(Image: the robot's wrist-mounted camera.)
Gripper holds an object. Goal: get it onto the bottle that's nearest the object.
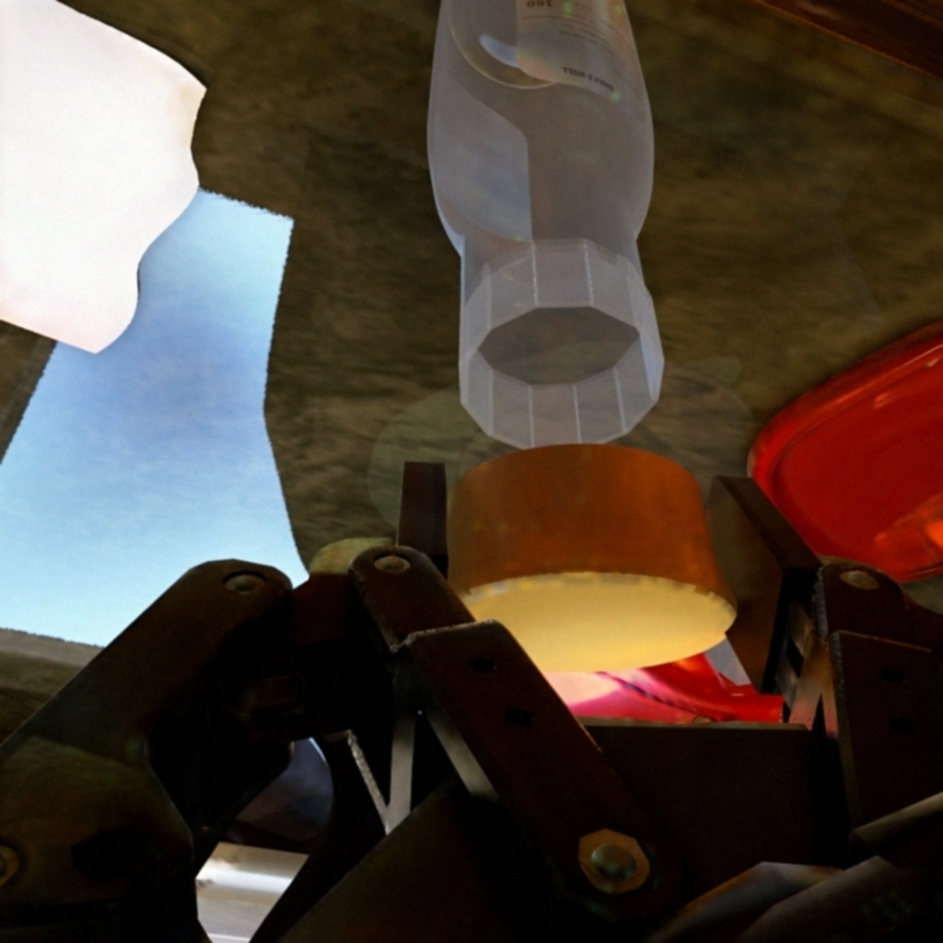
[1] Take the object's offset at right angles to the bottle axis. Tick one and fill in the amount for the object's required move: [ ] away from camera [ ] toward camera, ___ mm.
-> Toward camera, 3.5 mm
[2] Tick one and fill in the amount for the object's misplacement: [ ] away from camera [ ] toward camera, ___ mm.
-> Away from camera, 3.5 mm
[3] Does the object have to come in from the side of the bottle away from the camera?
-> Yes
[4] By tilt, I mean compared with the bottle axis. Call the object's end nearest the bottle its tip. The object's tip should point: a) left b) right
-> a
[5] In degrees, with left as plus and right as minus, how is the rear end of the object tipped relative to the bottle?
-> +2°
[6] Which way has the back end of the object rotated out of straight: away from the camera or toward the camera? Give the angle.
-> Away from the camera, 15°
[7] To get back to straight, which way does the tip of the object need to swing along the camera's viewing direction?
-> Away from the camera
